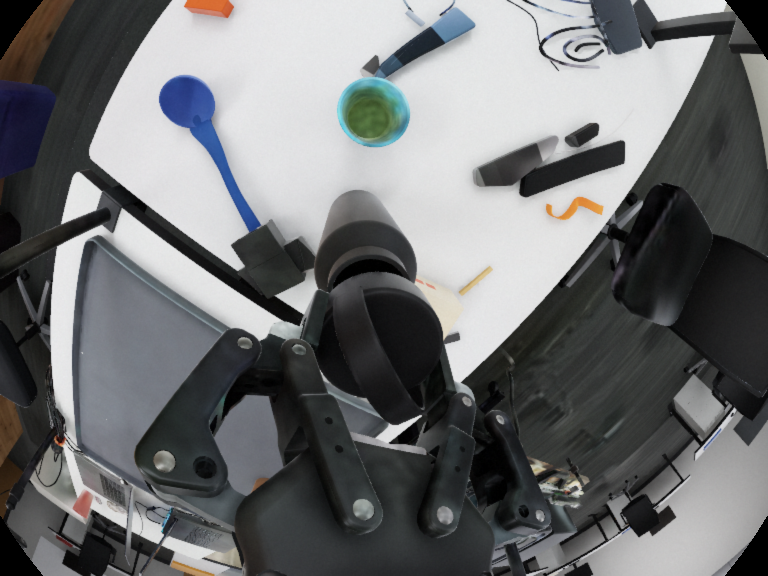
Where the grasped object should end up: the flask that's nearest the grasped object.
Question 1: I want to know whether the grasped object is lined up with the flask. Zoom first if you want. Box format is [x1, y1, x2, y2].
[220, 230, 500, 510]
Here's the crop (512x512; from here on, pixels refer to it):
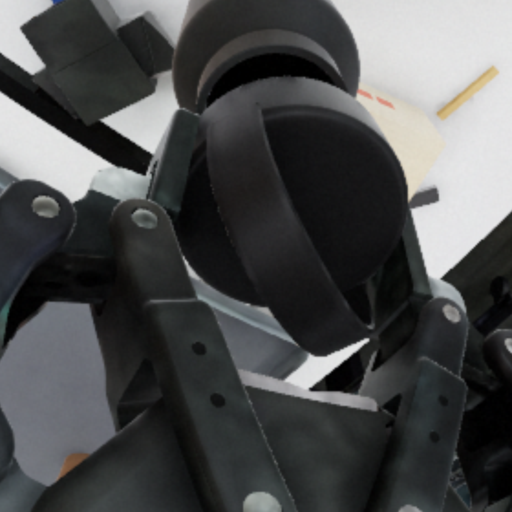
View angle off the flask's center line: 27°
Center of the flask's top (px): (274, 119)
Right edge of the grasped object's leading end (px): (387, 157)
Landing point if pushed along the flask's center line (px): (275, 126)
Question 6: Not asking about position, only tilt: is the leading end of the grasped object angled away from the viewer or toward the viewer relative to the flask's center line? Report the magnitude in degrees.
3° away
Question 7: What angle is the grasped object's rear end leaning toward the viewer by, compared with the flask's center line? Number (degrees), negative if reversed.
3
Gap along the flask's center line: 31.0 mm
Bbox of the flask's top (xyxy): [196, 45, 351, 185]
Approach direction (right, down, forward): [-0.12, -0.42, 0.90]
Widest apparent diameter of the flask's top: 157 px
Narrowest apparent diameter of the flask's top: 140 px
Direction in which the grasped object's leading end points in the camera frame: [-0.12, -0.37, 0.92]
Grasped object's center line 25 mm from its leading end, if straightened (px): (293, 231)
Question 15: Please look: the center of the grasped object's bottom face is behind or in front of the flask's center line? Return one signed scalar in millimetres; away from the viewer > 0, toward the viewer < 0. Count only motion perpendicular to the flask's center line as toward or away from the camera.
2.6
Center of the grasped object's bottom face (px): (284, 176)
